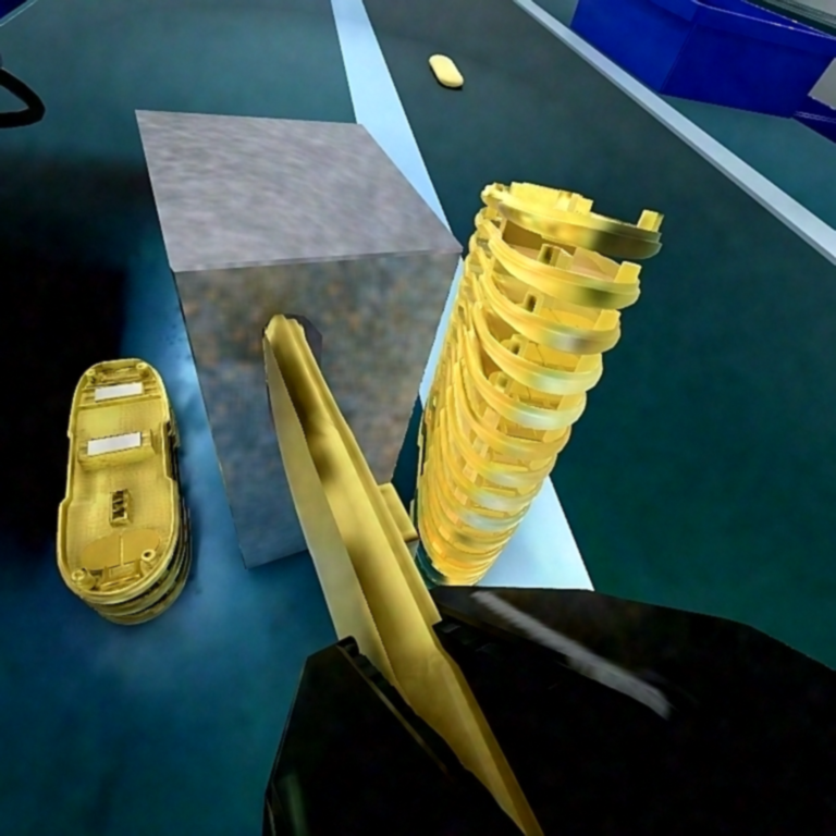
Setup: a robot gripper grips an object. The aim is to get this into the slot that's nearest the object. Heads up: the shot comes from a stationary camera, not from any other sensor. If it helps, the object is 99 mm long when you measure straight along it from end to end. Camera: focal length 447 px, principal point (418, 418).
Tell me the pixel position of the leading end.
(278, 355)
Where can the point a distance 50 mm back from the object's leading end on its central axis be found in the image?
(373, 594)
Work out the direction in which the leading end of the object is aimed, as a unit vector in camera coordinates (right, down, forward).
[-0.42, -0.67, 0.62]
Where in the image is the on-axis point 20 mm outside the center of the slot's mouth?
(323, 458)
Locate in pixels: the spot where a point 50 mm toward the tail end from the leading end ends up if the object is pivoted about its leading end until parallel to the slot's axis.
(374, 613)
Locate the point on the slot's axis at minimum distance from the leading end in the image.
(295, 386)
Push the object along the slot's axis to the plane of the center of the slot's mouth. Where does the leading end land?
(276, 350)
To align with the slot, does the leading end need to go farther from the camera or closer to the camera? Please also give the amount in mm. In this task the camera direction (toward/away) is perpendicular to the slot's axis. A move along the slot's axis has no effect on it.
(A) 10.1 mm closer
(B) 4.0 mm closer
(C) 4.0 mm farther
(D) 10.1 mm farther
D
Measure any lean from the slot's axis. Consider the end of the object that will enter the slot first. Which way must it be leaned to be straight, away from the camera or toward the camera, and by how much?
Toward the camera, 8°
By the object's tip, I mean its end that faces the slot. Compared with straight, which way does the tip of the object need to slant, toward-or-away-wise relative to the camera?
Toward the camera
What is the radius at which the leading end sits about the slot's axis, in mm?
10.2 mm
